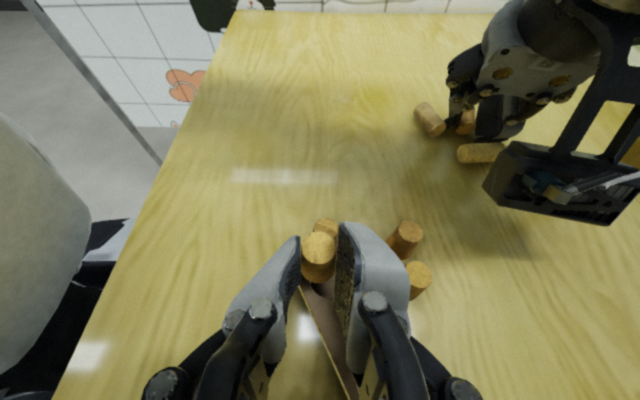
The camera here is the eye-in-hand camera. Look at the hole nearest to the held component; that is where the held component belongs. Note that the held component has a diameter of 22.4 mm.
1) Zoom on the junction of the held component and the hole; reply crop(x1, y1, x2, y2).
crop(270, 220, 370, 320)
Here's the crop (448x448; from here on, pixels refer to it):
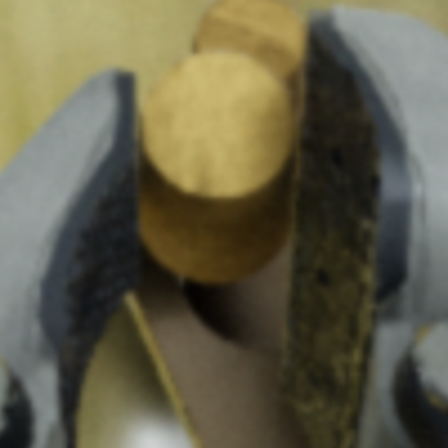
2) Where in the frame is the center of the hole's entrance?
(260, 262)
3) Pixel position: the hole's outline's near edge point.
(254, 349)
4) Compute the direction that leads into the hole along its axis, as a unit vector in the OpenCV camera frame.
[-0.01, 0.54, 0.84]
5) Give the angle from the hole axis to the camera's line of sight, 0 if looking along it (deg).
15°
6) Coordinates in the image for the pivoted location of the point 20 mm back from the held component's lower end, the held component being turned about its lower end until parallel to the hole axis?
(216, 148)
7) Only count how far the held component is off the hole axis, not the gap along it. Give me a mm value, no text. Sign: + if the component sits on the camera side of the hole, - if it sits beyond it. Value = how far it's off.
-4.7
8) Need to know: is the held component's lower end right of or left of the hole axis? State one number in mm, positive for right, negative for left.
-6.9
